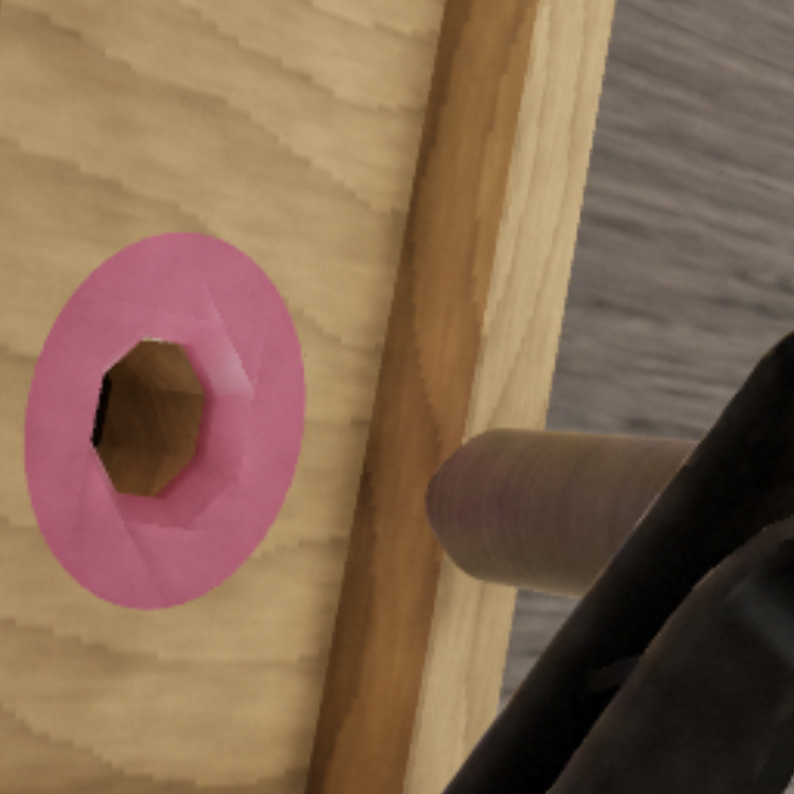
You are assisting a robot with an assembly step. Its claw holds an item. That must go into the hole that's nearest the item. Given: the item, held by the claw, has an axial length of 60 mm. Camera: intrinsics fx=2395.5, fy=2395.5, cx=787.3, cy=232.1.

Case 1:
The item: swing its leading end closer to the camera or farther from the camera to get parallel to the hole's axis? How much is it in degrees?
Closer, 23°
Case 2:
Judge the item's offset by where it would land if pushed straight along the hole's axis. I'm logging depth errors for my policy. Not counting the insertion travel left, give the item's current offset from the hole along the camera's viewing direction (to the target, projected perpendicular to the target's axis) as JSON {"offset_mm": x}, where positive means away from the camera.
{"offset_mm": -0.8}
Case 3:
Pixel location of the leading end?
(466, 501)
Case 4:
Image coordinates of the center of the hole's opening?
(173, 420)
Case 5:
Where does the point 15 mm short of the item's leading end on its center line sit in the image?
(617, 519)
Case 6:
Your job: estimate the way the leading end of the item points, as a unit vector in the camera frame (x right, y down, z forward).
[-0.59, 0.03, 0.81]
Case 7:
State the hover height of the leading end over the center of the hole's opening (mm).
22.9 mm
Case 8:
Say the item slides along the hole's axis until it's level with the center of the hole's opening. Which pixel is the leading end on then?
(157, 454)
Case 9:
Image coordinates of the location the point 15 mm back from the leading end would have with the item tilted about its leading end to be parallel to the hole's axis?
(702, 536)
